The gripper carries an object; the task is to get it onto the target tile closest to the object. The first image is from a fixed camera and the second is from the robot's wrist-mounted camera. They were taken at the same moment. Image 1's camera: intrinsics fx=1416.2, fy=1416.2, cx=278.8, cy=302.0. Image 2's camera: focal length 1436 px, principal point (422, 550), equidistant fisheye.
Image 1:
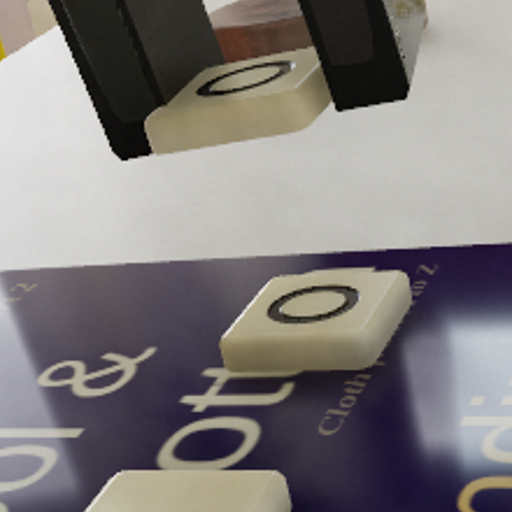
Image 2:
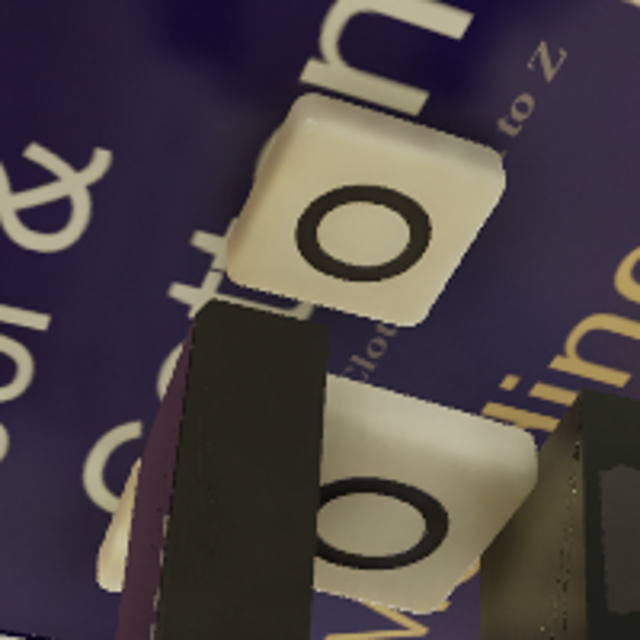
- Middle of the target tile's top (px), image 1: (314, 303)
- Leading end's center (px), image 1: (256, 115)
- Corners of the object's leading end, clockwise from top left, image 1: (148, 158), (213, 100), (359, 73), (306, 131)
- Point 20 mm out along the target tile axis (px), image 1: (280, 149)
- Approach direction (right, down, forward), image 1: [0.21, 0.90, 0.38]
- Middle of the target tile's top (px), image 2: (364, 233)
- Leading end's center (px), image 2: (369, 480)
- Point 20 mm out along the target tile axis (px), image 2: (387, 403)
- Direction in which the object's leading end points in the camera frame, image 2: [-0.04, -0.79, 0.61]
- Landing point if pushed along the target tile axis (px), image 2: (344, 258)
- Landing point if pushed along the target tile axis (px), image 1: (301, 314)
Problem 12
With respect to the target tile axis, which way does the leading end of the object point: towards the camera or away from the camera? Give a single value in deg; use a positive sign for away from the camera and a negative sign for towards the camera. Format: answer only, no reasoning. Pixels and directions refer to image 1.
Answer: -1
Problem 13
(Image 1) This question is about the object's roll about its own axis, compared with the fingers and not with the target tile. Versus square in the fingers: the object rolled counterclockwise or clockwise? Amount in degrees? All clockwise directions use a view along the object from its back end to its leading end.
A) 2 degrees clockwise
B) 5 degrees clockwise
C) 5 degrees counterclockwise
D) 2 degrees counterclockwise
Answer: B
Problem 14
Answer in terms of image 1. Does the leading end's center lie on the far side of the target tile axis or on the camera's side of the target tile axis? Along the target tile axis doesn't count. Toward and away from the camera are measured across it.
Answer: Camera's side
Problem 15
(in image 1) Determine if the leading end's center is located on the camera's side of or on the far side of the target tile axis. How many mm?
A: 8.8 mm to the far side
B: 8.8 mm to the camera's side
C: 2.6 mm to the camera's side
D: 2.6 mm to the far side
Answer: C
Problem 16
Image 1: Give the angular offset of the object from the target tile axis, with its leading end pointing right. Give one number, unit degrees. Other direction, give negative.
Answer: 4
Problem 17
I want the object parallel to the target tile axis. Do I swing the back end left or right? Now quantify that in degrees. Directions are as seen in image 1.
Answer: Right, 4 degrees
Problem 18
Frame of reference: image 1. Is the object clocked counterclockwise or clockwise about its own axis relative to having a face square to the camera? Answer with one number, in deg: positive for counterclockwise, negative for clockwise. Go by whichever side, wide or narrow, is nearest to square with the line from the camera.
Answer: -26
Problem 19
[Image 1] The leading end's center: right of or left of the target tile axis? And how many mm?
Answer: Left, 1.8 mm
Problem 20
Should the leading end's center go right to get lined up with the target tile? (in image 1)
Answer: Yes
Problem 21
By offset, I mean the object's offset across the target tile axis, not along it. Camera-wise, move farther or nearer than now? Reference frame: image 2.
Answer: Nearer
